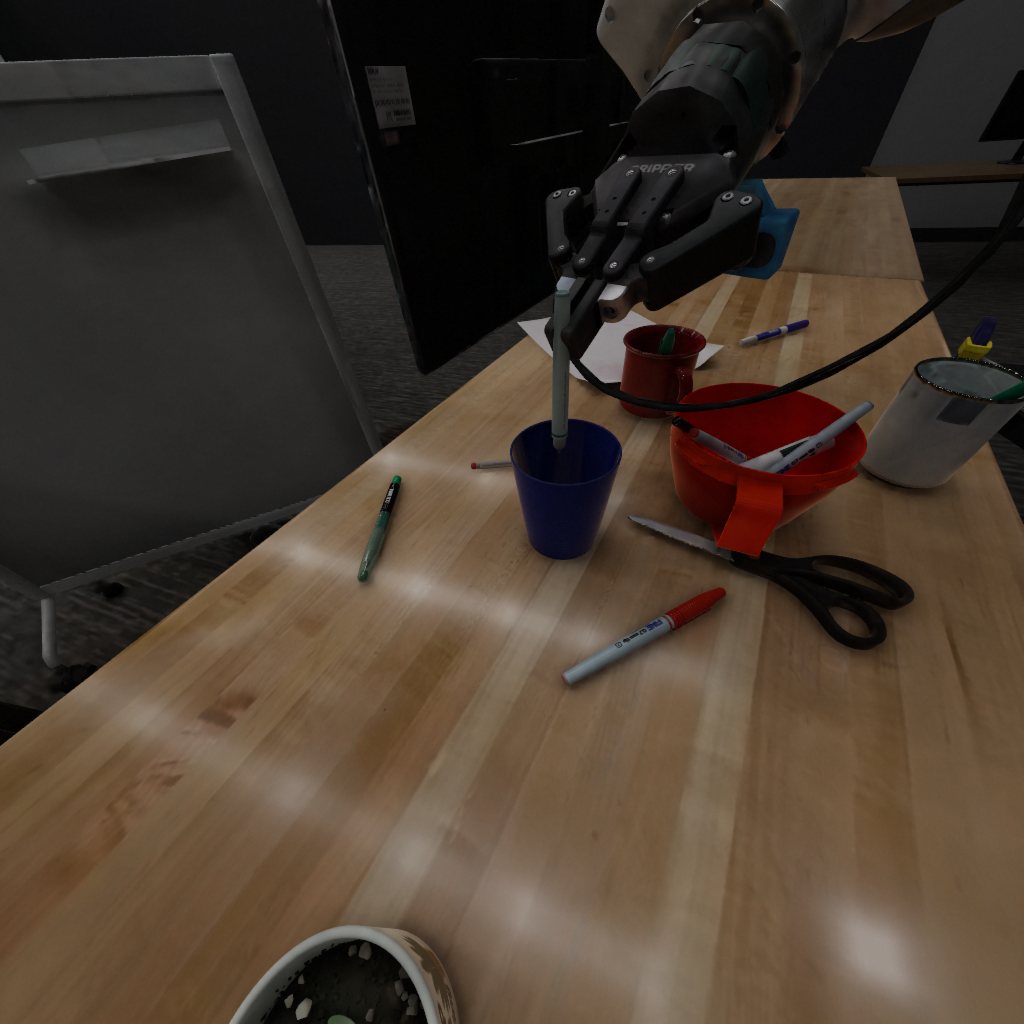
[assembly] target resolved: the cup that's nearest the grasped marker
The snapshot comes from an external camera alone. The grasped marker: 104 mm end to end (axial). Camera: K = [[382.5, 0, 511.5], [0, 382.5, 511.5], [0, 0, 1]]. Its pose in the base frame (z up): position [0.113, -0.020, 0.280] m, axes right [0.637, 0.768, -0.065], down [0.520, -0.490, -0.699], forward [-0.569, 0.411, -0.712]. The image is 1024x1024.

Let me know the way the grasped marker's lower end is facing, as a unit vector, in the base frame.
[0.00, 0.00, -1.00]
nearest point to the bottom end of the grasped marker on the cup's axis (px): [565, 444]

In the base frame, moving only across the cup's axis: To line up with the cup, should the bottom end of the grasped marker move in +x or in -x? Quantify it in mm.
-x, 5 mm
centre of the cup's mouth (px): [565, 448]
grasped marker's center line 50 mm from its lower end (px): [560, 387]

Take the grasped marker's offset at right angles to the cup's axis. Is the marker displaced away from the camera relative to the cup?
No

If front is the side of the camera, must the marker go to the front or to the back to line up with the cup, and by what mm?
To the back, 11 mm.

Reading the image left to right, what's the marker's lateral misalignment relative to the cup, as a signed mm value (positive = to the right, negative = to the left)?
-4 mm

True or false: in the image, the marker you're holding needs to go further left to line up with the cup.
False
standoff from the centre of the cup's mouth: 4 mm

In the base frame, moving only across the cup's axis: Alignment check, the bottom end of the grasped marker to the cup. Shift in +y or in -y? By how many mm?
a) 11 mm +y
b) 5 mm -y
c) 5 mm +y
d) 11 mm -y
a
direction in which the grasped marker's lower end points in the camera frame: [0.07, 0.70, 0.71]
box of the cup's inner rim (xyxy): [512, 419, 620, 483]

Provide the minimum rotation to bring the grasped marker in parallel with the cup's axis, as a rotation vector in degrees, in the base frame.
[0, 0, 0]
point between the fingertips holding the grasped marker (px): [561, 346]
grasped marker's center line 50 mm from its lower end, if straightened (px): [560, 388]
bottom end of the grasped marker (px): [559, 453]
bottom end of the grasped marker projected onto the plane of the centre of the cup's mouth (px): [559, 457]
